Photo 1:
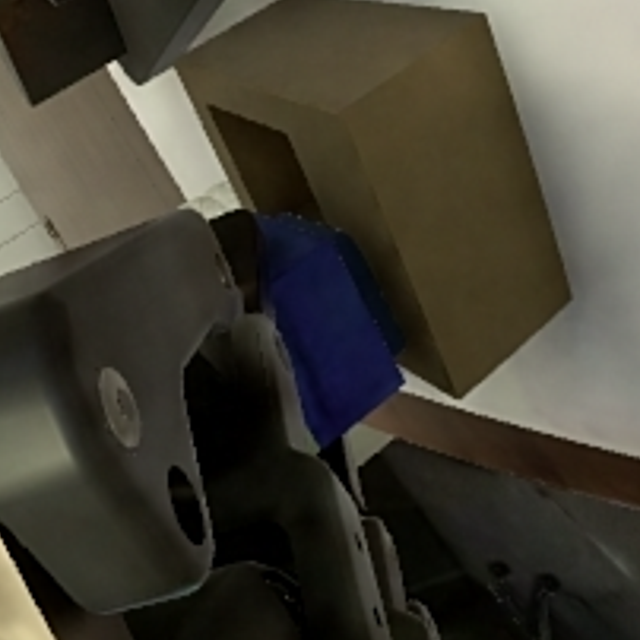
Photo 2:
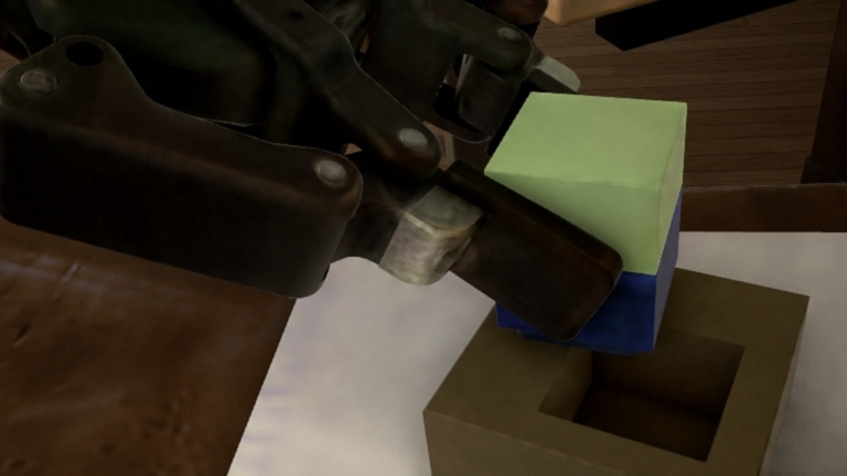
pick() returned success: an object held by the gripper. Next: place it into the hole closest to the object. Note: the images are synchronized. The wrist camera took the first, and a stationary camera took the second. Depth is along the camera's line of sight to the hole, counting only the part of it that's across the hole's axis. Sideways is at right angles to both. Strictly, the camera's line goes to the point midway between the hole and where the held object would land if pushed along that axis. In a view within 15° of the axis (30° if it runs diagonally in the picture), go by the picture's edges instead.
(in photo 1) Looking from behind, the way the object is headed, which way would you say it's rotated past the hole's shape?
Counterclockwise.
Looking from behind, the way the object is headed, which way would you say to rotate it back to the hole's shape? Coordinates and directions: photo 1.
Clockwise.
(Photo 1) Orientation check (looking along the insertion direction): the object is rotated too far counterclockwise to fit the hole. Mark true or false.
True
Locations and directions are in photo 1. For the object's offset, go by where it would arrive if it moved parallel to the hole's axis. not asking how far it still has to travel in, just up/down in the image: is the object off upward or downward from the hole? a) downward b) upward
a
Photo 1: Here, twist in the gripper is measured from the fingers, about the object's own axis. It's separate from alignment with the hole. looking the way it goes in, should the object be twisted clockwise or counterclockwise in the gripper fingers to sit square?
clockwise
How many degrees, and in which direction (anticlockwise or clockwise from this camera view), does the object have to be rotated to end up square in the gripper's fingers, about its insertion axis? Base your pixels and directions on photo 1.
6°, clockwise
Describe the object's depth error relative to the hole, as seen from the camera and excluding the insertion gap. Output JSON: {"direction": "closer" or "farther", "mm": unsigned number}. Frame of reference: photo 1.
{"direction": "closer", "mm": 6}
